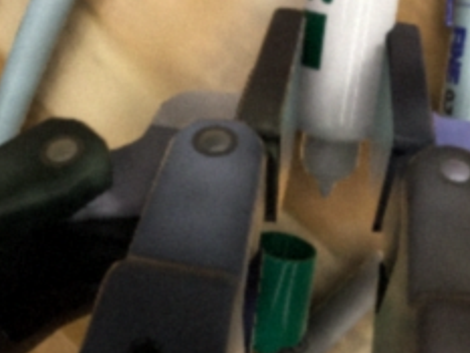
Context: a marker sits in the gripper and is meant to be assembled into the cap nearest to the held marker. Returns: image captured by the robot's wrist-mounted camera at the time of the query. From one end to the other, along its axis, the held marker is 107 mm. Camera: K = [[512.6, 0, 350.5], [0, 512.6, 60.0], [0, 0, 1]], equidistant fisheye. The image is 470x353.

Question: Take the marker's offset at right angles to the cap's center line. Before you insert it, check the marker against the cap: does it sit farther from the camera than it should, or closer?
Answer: Closer

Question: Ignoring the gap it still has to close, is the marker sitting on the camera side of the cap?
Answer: Yes

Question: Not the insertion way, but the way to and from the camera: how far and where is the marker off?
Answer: 3.2 mm too close to the camera

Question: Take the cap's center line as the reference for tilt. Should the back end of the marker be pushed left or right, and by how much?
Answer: Right, 5.3°

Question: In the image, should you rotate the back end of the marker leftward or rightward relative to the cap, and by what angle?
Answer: Rightward, 5.3°

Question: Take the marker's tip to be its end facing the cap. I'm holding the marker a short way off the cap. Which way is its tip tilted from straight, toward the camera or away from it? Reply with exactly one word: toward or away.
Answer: away

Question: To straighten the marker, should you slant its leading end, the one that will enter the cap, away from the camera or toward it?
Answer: toward

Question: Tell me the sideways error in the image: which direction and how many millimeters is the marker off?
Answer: Right, 5.9 mm

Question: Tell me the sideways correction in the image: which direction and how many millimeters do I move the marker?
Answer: Left, 5.9 mm

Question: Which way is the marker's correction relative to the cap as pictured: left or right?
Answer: Left
